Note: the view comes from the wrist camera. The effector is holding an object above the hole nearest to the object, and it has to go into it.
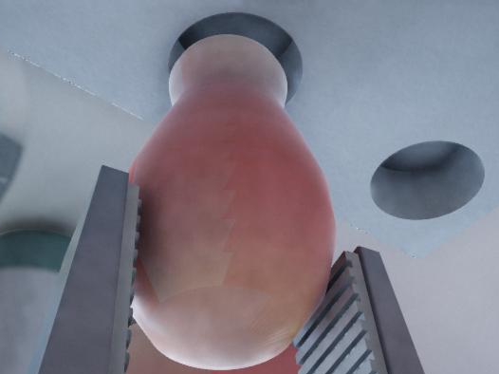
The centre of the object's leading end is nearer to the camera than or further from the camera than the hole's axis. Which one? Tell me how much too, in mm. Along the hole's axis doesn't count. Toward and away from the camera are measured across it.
Nearer, 0.1 mm
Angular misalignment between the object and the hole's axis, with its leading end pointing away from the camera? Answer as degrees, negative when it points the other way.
1
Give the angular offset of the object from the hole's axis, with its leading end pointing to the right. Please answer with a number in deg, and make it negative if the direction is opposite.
1
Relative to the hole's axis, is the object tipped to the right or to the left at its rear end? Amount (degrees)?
Left, 1 degree
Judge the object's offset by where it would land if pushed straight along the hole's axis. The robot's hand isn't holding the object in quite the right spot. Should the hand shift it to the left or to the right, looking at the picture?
It should shift it to the right.
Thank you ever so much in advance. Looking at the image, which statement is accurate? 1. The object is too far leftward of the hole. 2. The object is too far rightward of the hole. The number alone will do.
1
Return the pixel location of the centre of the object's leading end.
(228, 81)
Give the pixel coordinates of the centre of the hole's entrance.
(235, 71)
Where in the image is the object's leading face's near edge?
(227, 32)
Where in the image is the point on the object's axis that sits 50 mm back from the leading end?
(225, 239)
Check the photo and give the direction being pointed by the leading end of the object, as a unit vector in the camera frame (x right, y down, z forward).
[-0.02, -0.74, 0.67]
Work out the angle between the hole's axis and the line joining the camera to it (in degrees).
37 degrees
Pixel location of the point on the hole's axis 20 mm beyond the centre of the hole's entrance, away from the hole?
(236, 125)
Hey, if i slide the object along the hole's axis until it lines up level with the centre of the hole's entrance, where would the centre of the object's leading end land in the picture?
(228, 70)
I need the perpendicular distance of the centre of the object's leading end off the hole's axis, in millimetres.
1.8 mm
